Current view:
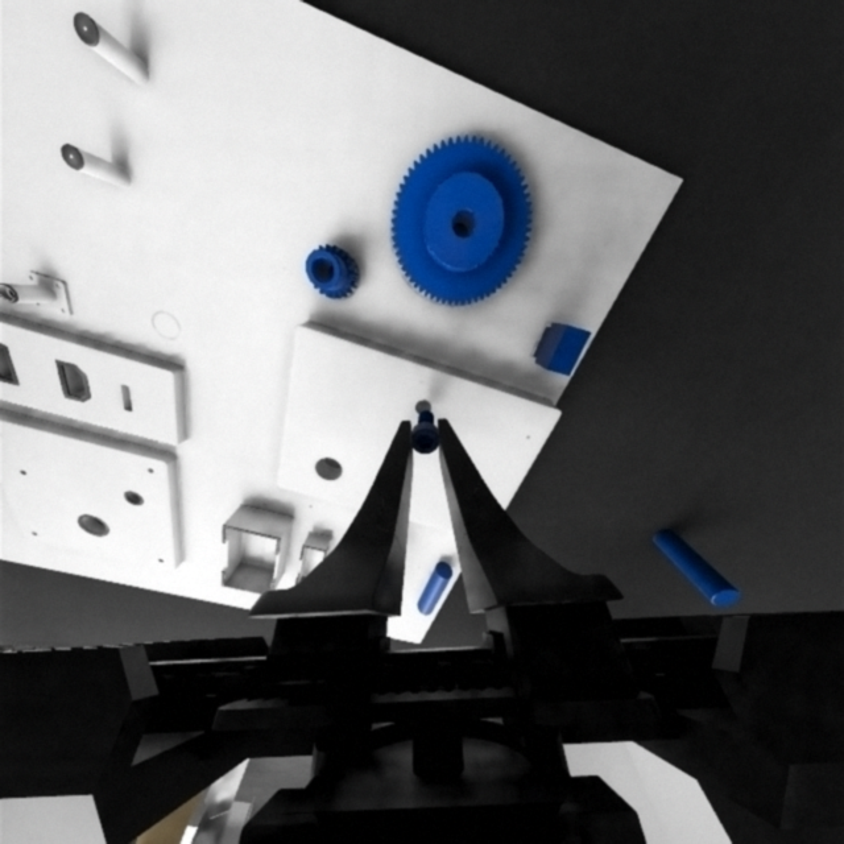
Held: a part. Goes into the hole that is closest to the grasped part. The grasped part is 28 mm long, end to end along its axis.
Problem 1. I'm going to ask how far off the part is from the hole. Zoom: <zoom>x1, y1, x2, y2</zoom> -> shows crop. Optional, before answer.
<zoom>340, 340, 480, 480</zoom>
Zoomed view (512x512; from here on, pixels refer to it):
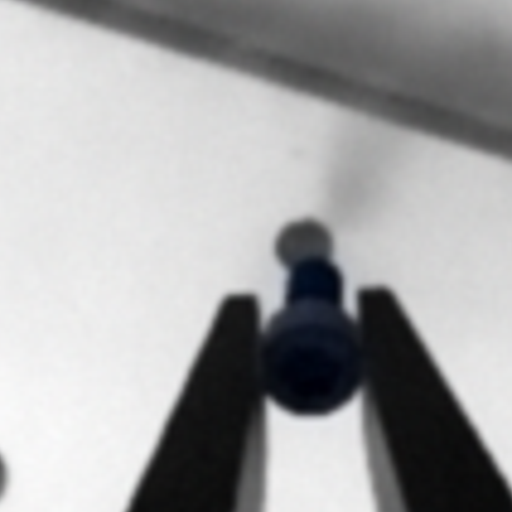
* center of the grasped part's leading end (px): (315, 281)
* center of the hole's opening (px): (305, 247)
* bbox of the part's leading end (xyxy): [287, 255, 343, 306]
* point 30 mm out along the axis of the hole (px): (302, 333)
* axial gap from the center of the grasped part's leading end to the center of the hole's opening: 9 mm
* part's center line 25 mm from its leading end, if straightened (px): (315, 360)
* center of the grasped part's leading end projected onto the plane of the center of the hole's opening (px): (315, 259)

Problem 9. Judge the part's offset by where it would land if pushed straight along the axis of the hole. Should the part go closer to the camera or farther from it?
Closer

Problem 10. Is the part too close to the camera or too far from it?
Too far

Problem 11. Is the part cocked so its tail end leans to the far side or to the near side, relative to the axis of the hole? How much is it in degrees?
0 degrees

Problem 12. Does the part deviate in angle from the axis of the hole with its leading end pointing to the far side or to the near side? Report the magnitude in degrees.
0 degrees

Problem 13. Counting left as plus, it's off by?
-2 mm

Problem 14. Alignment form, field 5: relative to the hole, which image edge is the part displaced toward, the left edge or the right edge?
Right edge
